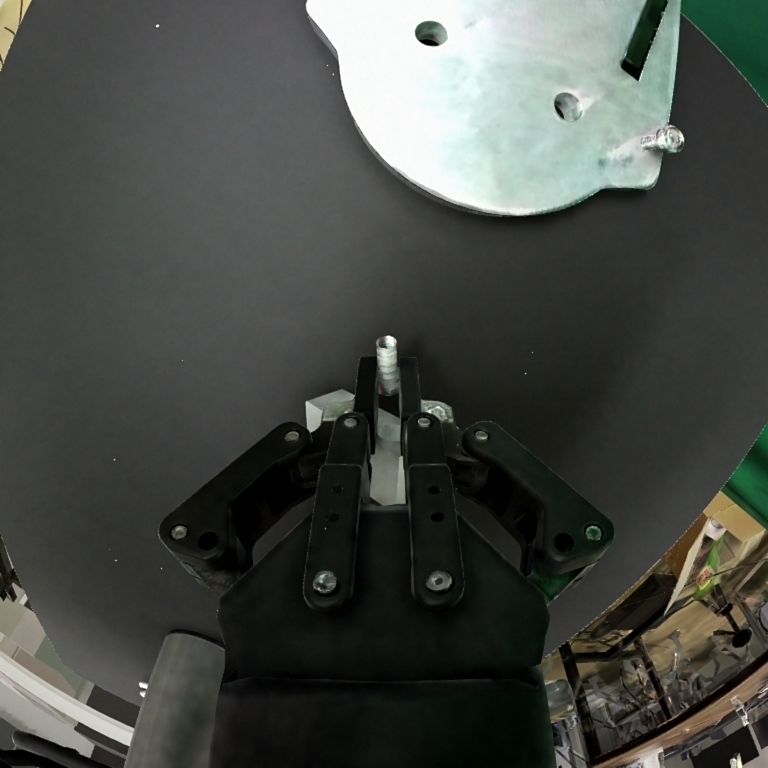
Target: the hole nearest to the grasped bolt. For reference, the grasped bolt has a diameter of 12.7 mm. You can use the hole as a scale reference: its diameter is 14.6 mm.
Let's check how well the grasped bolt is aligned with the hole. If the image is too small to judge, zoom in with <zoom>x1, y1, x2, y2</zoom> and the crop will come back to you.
<zoom>310, 290, 490, 470</zoom>
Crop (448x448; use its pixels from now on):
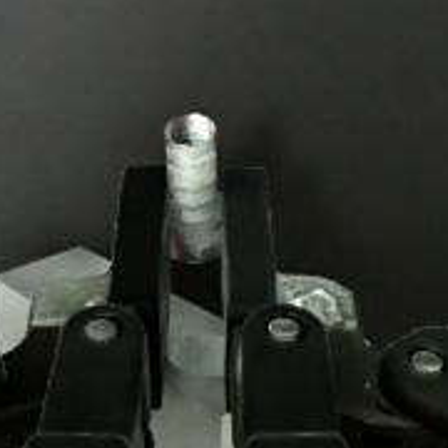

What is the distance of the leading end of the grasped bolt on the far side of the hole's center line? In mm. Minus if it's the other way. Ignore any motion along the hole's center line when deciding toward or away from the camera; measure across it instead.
2

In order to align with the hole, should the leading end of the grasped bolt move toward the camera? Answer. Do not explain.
yes

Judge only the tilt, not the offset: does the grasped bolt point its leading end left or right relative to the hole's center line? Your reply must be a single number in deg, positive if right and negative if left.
3

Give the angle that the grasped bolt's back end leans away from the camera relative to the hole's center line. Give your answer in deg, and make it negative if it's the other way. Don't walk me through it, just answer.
-20

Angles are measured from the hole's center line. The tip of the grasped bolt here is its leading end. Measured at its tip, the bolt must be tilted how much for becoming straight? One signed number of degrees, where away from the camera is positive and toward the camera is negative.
-20°

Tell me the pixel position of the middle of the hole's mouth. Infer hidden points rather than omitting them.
(207, 354)

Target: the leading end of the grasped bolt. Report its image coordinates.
(194, 240)

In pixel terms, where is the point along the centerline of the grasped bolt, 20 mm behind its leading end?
(190, 150)

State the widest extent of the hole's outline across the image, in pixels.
81 px

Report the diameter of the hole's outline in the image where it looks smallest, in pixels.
41 px

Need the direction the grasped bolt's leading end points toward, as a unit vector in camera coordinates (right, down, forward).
[0.04, 0.72, 0.70]

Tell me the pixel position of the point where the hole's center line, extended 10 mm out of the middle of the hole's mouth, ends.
(210, 306)

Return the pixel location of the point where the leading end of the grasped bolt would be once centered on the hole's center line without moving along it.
(213, 245)

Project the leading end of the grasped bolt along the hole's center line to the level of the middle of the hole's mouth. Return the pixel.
(189, 347)
